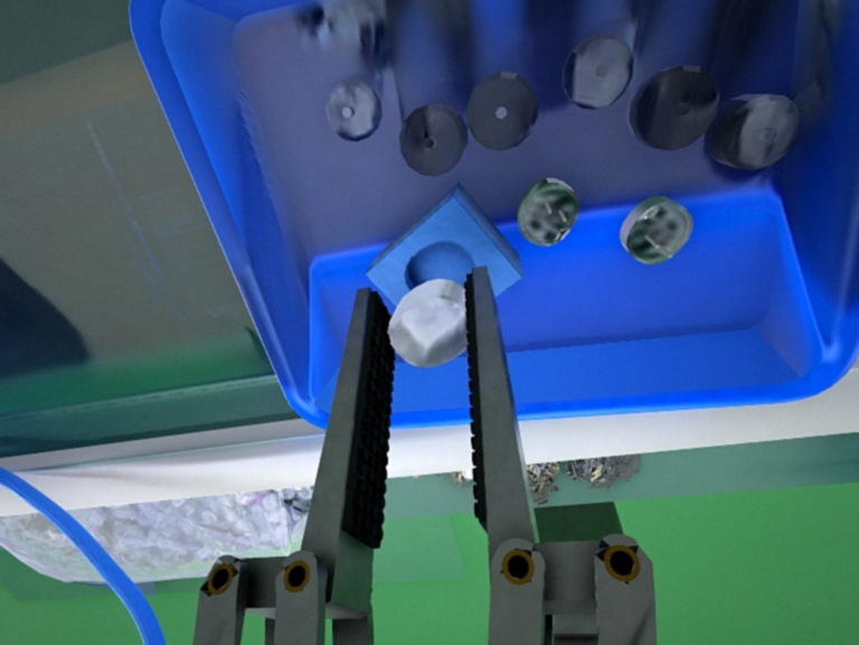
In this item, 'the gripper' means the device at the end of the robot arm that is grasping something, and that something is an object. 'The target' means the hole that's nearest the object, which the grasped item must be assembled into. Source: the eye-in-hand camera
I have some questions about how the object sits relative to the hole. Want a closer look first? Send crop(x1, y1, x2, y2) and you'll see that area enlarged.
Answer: crop(360, 200, 560, 400)
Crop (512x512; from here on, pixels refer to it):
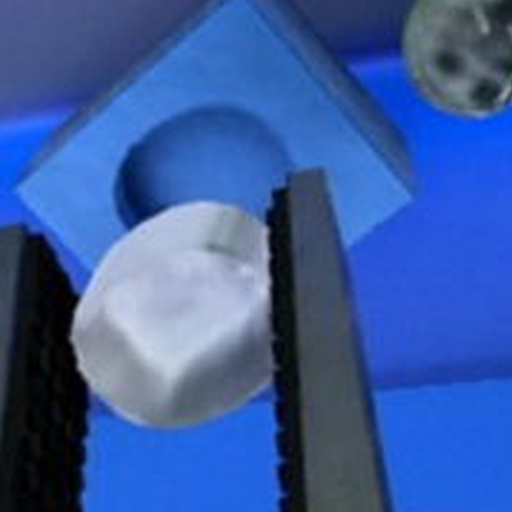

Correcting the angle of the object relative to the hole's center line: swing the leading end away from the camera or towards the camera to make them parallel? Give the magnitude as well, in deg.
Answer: 0°

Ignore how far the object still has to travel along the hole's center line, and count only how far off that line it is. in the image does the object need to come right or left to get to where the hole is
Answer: left

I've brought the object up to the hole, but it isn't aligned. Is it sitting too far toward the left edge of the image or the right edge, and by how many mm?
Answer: The right edge, 2.6 mm
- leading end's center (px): [193, 292]
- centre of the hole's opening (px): [203, 189]
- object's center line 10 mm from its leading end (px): [183, 324]
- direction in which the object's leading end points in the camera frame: [0.13, -0.43, 0.89]
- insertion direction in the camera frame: [0.12, -0.43, 0.90]
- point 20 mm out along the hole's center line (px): [190, 234]
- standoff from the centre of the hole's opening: 37.7 mm
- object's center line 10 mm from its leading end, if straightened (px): [185, 324]
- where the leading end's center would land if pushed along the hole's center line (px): [217, 196]
